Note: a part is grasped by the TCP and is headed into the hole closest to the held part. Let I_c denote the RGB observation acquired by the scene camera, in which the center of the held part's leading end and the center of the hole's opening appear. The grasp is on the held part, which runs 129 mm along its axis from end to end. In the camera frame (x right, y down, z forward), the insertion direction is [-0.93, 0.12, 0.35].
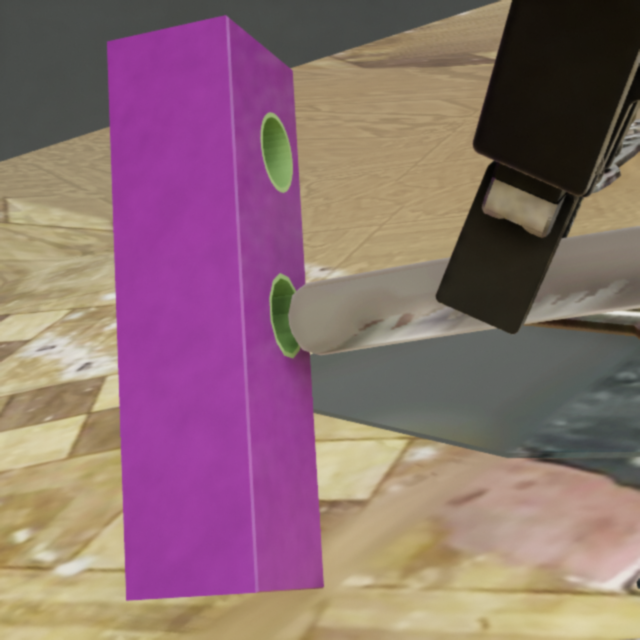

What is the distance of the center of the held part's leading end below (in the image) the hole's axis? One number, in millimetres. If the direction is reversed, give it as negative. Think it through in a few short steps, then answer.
Leading end at [294, 322], hole at [286, 315]
Gap along the axis ≈ 3.2 mm
Pushed straight in, it lands at [283, 323]
Its miss has a component of 7.0 px toward the bottom of the picture
Scale that way ≈ 3.66 px/mm
Offset = 7.0 / 3.66 = 1.9 mm
Answer: 1.9

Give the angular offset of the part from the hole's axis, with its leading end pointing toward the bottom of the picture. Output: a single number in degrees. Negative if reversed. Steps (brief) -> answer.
Leading end at [294, 322]
50 mm back along its center line: [468, 294]
If it were straight, that would be at [472, 298]
The difference has a component of 3.8 px toward the top of the picture
At about 3.88 px/mm, that's 3.8 / 3.88 = 1.0 mm
Its back end leans asin(1.0 / 50) = 1° that way, so its leading end points toward the bottom of the picture
Answer: 1

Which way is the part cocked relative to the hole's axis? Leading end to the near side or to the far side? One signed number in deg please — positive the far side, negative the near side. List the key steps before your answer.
If it were straight, the part would be seen about 69° from end-on
It's seen about 65° from end-on
Its back end leans 69 - 65 = 4° to the near side, so its leading end points to the far side
Answer: 4

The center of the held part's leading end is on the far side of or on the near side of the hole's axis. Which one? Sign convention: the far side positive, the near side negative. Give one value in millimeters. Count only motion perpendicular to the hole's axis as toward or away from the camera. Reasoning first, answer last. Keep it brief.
Leading end at [294, 322], hole at [286, 315]
Gap along the axis ≈ 3.2 mm
Pushed straight in, it lands at [283, 323]
Its miss has a component of 4.3 px to the near side
Scale that way ≈ 1.36 px/mm
Offset = 4.3 / 1.36 = 3.2 mm
Answer: -3.2
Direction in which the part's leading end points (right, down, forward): [-0.90, 0.14, 0.41]
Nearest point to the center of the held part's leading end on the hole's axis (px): [297, 314]
